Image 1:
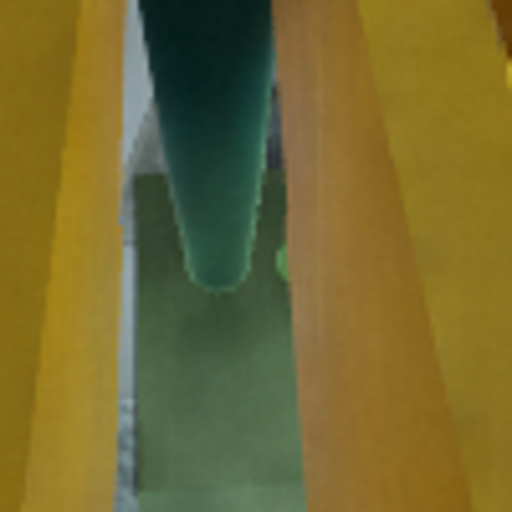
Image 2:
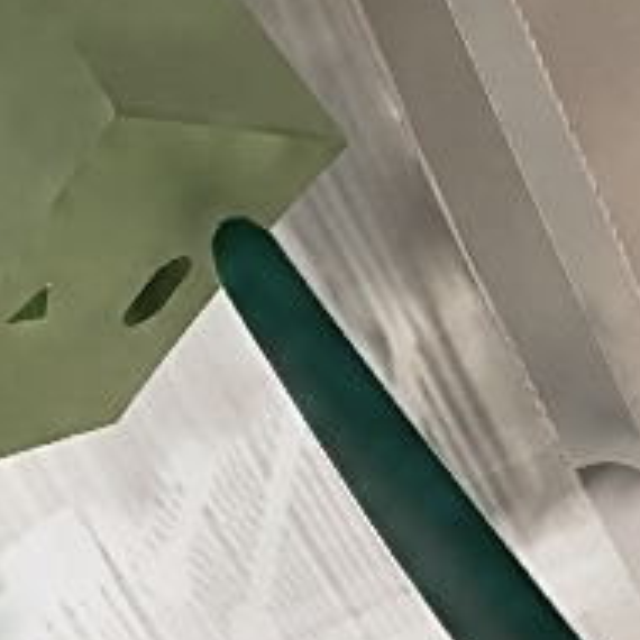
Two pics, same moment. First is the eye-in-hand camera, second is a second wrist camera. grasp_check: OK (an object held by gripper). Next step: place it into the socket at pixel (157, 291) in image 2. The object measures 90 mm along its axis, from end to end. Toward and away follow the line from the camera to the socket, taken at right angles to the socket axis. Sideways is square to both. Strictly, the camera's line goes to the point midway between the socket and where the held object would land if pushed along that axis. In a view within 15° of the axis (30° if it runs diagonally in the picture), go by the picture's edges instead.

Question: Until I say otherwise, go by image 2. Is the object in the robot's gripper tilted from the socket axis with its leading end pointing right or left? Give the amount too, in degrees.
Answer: 2.8 degrees right

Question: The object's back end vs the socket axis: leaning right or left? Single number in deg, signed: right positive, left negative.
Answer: -2.8

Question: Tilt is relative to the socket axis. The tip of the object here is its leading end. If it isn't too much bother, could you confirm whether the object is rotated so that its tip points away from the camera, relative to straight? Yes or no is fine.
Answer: Yes

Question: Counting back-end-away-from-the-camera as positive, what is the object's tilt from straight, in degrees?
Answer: -4.0 degrees

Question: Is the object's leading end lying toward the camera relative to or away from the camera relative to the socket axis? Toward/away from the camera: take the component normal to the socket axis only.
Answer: Toward
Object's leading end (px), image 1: (218, 276)
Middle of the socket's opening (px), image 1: (320, 259)
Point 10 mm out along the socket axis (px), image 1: (323, 216)
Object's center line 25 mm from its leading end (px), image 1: (214, 181)
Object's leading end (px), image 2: (226, 226)
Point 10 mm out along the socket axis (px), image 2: (223, 384)
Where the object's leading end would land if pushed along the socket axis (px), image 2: (211, 206)
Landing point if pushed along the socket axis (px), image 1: (219, 285)

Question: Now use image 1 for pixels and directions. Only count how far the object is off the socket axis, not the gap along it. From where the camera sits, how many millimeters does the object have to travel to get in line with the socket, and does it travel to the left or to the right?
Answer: 9 mm, to the right

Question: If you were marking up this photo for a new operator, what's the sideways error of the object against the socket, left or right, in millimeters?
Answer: Left, 9 mm
